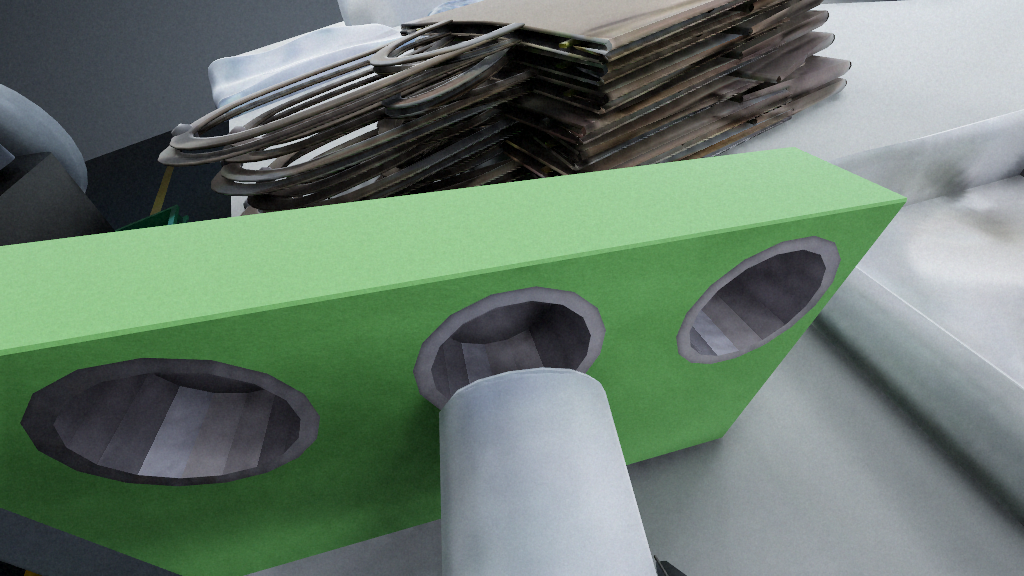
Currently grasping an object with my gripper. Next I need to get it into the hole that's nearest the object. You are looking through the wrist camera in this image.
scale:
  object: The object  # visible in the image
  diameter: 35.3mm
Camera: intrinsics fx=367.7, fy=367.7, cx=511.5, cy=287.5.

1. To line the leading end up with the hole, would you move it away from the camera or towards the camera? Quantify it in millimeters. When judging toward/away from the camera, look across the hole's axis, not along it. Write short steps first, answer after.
Leading end at (521, 396), hole at (514, 361)
Gap along the axis ≈ 6.3 mm
Pushed straight in, it lands at (514, 373)
Its miss has a component of 11.1 px away from the camera
Scale that way ≈ 2.54 px/mm
Offset = 11.1 / 2.54 = 4.4 mm
So: towards, 4.4 mm
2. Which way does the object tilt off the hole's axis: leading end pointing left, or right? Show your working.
Leading end at (521, 396)
20 mm back along its center line: (536, 499)
If it were straight, that would be at (551, 490)
The difference has a component of 17.2 px left
At about 5.39 px/mm, that's 17.2 / 5.39 = 3.2 mm
Its tail end leans asin(3.2 / 20) = 9° that way, so its leading end points right
So: right
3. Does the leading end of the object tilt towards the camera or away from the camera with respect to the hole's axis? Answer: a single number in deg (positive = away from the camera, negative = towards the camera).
-12
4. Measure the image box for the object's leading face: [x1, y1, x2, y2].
[443, 364, 599, 419]
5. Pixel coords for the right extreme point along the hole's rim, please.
(590, 336)
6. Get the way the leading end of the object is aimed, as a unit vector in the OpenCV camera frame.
[-0.13, -0.82, 0.56]
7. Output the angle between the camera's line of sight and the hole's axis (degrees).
54°
